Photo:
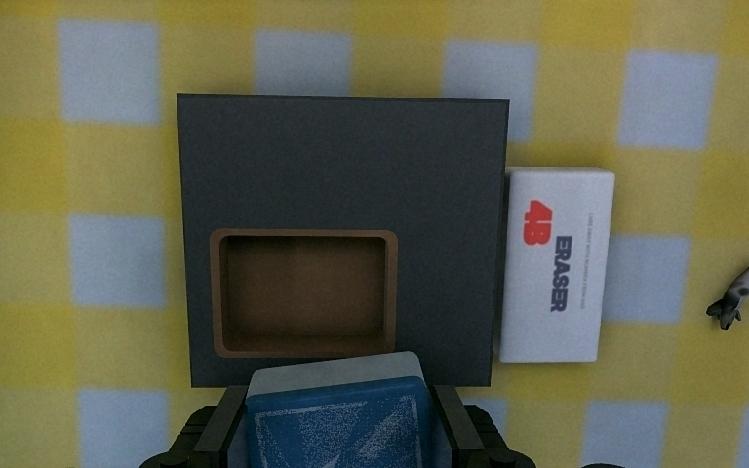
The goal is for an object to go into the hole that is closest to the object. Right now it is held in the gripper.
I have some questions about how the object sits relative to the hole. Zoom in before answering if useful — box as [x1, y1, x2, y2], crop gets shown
[120, 48, 540, 468]
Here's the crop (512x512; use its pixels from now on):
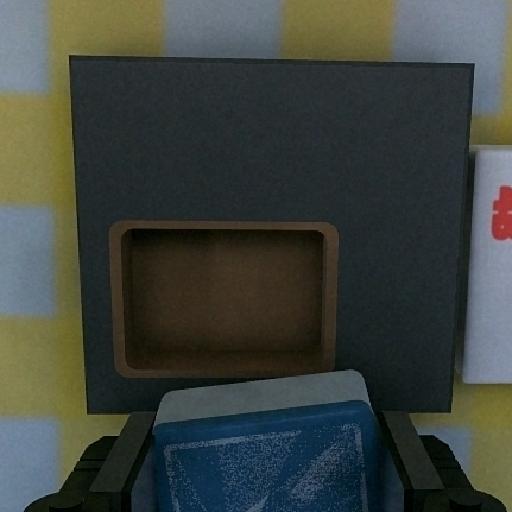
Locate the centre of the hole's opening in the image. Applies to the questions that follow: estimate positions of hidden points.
(225, 301)
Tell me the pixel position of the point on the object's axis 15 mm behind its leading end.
(269, 481)
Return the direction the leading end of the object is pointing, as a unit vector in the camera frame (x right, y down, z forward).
[-0.04, -0.25, 0.97]
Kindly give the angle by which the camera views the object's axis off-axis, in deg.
31°
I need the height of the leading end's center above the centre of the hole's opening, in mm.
6 mm
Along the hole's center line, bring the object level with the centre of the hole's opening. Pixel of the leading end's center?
(270, 427)
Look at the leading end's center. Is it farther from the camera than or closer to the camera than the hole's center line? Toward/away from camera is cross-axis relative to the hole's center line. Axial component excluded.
Farther
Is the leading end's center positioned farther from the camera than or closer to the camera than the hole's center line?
Farther
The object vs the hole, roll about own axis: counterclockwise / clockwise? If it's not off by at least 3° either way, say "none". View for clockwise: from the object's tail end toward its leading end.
Counterclockwise
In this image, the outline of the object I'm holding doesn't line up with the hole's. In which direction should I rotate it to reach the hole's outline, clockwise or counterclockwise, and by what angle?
Clockwise, 7°.
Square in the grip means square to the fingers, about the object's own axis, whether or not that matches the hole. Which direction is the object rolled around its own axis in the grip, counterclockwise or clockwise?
Counterclockwise
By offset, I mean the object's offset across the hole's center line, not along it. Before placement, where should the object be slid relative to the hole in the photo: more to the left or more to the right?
It should be slid more to the left.
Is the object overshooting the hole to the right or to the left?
right
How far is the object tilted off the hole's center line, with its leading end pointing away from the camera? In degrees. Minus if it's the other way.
-2
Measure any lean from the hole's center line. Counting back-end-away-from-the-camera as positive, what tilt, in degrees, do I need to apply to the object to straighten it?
-2 degrees
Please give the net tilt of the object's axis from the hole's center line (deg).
2°
